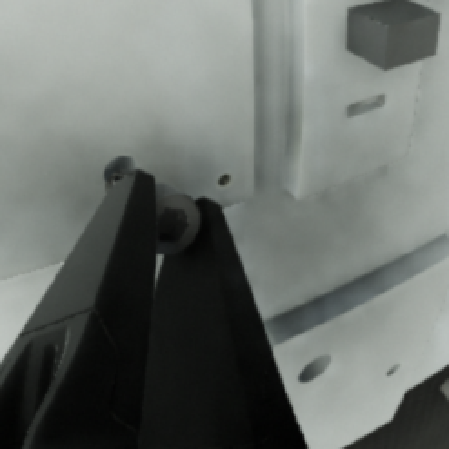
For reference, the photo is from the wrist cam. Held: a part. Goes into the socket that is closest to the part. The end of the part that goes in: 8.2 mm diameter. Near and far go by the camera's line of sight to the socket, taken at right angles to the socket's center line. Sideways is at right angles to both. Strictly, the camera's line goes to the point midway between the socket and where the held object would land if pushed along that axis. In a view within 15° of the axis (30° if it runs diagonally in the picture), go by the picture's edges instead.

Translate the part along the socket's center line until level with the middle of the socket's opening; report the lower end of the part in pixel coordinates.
[112, 170]

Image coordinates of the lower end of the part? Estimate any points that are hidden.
[121, 185]

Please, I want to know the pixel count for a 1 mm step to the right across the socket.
4.0

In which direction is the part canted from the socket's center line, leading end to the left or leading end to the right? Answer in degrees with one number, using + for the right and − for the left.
-9

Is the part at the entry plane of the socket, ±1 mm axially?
No

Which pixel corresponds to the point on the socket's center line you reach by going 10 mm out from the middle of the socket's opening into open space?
[135, 193]

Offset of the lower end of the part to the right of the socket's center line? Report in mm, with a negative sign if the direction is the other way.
-1.6

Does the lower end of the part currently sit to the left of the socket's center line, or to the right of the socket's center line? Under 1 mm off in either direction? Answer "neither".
Left

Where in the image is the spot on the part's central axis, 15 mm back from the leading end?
[146, 204]

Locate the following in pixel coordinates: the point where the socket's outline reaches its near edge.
[113, 159]

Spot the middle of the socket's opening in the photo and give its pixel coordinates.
[121, 172]

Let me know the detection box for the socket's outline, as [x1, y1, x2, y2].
[104, 156, 137, 187]

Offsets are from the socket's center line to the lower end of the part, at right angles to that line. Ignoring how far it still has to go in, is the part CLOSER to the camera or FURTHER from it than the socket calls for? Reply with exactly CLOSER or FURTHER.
CLOSER

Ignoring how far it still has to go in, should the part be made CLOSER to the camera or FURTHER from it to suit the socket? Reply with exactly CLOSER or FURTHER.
FURTHER

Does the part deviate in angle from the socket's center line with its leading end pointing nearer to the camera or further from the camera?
Further

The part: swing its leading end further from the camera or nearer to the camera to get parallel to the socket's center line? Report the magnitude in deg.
13 deg nearer
